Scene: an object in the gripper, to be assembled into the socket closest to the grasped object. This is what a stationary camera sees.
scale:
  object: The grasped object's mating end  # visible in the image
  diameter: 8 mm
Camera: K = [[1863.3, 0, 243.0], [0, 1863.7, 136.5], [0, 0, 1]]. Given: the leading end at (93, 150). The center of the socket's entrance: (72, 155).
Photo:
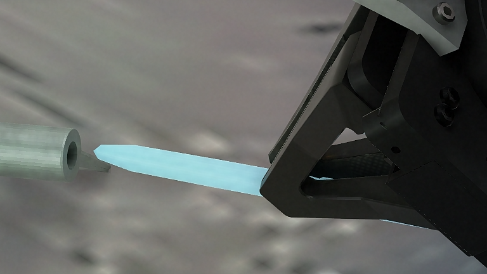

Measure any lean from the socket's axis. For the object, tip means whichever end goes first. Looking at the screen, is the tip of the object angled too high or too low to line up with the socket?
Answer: Too high
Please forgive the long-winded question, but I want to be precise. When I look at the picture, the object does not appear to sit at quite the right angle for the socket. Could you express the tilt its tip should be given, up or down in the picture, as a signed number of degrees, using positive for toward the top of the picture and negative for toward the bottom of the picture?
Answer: -5°
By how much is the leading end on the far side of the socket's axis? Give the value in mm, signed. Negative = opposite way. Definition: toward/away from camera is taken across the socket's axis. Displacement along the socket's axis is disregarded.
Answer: 4
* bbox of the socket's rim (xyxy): [67, 141, 77, 169]
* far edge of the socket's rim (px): (77, 156)
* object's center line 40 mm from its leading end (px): (218, 173)
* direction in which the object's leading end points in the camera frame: [-0.95, -0.17, 0.24]
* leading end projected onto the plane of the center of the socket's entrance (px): (77, 149)
